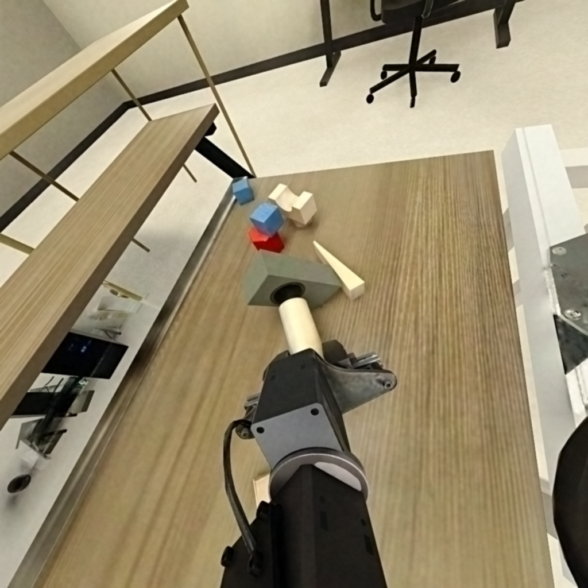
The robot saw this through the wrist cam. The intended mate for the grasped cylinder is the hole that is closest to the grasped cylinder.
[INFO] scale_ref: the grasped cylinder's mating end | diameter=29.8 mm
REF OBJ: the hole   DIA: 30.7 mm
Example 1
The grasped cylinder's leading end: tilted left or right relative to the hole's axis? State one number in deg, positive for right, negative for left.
2
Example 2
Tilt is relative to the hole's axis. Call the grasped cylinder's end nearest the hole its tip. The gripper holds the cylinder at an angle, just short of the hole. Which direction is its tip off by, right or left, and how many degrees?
Right, 2 degrees
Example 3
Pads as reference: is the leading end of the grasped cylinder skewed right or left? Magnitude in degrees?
0 deg
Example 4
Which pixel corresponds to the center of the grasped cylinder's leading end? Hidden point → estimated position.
(292, 305)
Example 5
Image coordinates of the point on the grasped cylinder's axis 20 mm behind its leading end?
(298, 322)
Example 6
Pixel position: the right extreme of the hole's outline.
(302, 288)
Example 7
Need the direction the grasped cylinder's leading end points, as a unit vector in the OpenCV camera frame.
[-0.26, -0.80, 0.54]
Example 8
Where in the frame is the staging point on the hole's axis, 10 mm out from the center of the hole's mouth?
(291, 301)
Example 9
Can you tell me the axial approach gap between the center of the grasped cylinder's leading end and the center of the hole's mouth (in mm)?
11.3
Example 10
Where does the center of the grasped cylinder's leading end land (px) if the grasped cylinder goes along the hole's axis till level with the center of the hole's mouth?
(289, 296)
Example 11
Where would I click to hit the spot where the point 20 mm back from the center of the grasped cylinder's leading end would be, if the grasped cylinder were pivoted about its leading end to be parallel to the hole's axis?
(298, 322)
